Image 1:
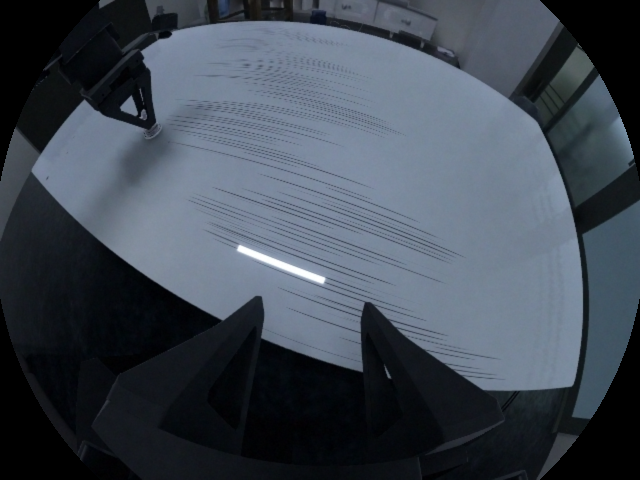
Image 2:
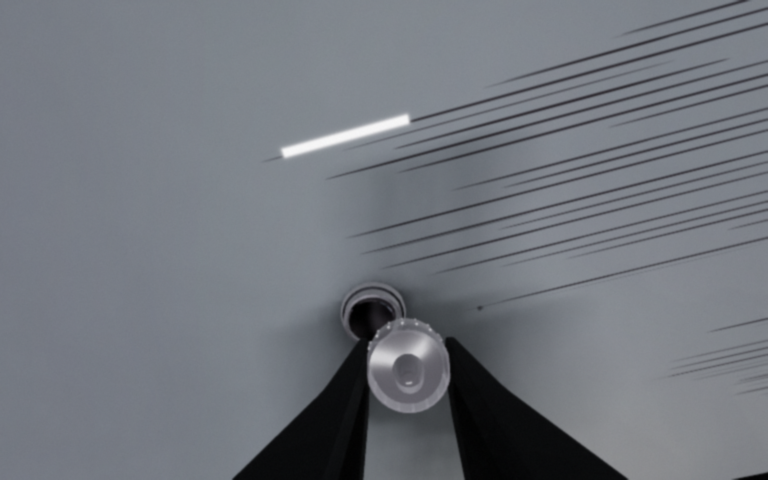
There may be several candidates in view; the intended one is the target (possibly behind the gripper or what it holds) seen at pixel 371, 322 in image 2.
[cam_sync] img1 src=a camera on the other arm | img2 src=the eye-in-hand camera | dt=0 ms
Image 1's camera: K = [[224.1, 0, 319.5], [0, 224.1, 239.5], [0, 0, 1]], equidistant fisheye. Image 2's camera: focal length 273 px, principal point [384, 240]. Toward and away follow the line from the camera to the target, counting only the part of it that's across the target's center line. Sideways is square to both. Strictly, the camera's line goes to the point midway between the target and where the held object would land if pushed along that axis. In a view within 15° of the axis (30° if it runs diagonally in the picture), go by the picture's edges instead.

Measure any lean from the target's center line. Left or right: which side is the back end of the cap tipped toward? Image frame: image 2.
Left
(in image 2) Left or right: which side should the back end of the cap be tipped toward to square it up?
Right
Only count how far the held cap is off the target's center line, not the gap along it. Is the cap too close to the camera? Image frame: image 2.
No.
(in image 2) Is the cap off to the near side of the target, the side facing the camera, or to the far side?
far
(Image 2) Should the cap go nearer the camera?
Yes
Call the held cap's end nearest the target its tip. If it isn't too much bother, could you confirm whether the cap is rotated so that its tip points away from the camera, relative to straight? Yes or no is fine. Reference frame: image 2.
Yes
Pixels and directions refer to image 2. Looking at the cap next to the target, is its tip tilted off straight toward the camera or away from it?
Its tip is tilted off away from the camera.
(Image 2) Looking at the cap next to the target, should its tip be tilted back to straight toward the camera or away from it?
Its tip should be tilted back toward the camera.
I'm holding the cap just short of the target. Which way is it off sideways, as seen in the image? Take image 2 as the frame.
Right.
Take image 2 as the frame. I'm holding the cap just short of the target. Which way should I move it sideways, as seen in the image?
Left.
